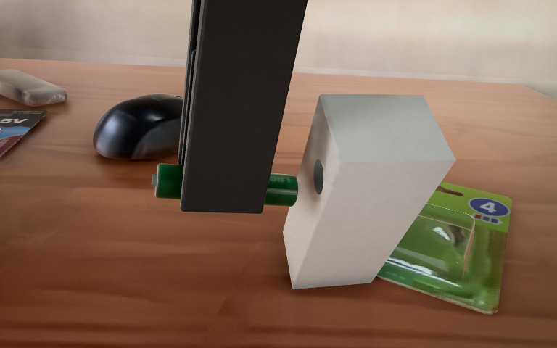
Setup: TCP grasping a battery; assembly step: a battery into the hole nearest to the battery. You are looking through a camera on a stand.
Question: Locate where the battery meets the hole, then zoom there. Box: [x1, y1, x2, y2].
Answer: [250, 150, 350, 250]
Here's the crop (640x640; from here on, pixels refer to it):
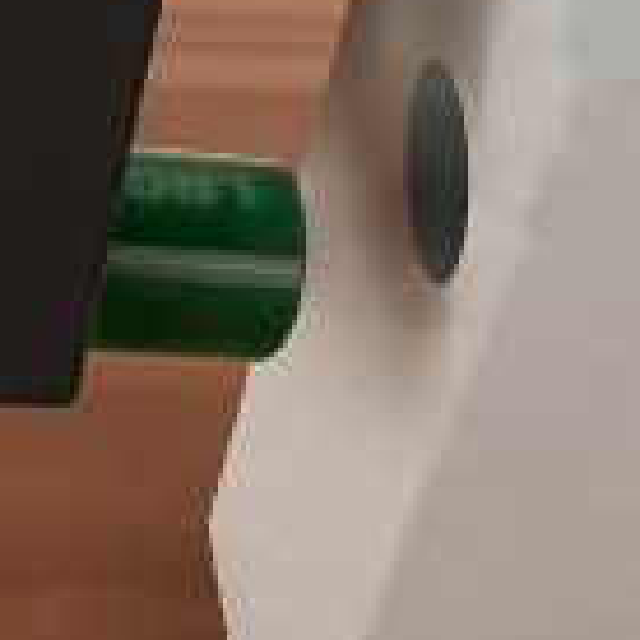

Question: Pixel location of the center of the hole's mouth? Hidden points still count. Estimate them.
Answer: (436, 172)

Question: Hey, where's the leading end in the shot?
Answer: (274, 261)

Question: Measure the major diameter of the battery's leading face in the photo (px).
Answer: 202 px

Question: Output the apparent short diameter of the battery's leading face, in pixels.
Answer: 73 px

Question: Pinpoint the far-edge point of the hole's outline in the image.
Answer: (405, 174)

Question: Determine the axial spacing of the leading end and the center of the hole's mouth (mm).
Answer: 8.0 mm

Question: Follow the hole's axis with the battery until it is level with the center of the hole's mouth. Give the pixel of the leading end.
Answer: (424, 255)

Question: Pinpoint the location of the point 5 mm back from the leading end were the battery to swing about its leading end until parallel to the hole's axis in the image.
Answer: (178, 264)

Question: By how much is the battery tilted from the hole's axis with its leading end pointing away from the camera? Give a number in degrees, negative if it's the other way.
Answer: 8

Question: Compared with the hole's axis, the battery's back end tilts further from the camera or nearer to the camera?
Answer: Nearer

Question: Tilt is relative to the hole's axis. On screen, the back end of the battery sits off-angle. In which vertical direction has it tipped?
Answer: Up
